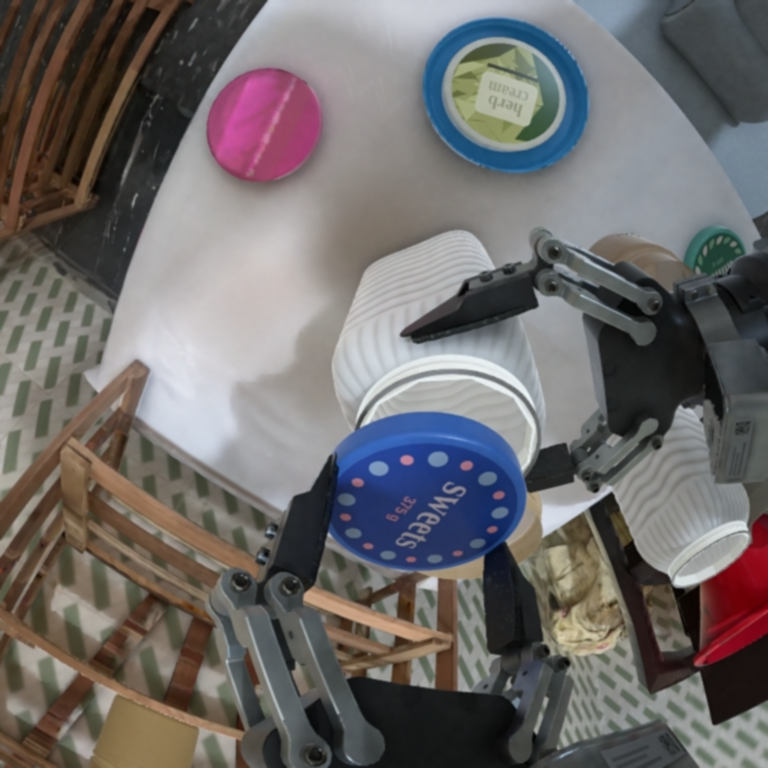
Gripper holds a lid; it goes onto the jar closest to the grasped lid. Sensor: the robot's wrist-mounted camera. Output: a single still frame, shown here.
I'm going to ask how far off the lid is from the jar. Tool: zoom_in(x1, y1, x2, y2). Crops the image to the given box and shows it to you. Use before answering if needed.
zoom_in(270, 300, 630, 660)
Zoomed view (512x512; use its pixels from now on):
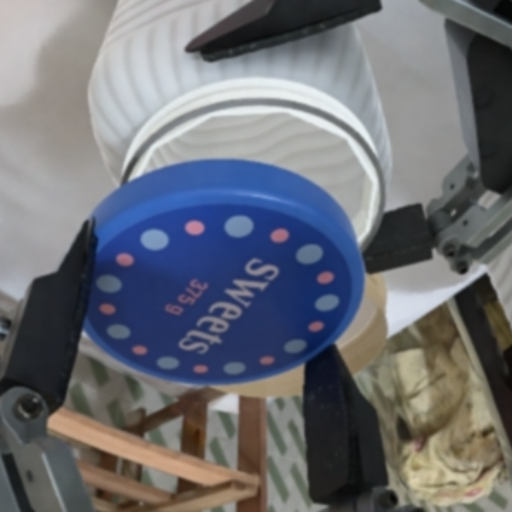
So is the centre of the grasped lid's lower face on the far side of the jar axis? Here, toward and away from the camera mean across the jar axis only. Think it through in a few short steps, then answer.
Leading end at [216, 277], jar at [252, 216]
Gap along the axis ≈ 15.6 mm
Pushed straight on, it lands at [217, 241]
Its miss has a component of 23.3 px to the far side
Scale that way ≈ 2.22 px/mm
Offset = 23.3 / 2.22 = 10.5 mm
Final answer: Yes
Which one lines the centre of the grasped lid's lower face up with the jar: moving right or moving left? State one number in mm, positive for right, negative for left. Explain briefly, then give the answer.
Leading end at [216, 277], jar at [252, 216]
Gap along the axis ≈ 15.6 mm
Pushed straight on, it lands at [217, 241]
Its miss has a component of 35.9 px left
Scale that way ≈ 3.12 px/mm
Offset = 35.9 / 3.12 = 11.5 mm
Final answer: 11.5
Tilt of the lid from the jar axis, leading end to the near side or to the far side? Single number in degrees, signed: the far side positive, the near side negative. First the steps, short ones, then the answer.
Leading end at [216, 277]
10 mm back along its center line: [217, 301]
If it were straight, that would be at [216, 302]
The difference has a component of 1.0 px to the near side
At about 2.06 px/mm, that's 1.0 / 2.06 = 0.5 mm
Its back end leans asin(0.5 / 10) = 3° that way, so its leading end points to the far side
Final answer: 3
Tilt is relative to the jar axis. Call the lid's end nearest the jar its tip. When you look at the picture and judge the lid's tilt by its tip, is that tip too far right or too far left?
The tip is too far left.
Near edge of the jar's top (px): [252, 98]
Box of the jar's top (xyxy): [116, 99, 386, 300]
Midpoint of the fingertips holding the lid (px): [212, 268]
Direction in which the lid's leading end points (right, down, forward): [0.05, -0.50, 0.86]
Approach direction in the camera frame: [0.09, -0.54, 0.83]
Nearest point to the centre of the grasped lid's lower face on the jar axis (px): [254, 252]
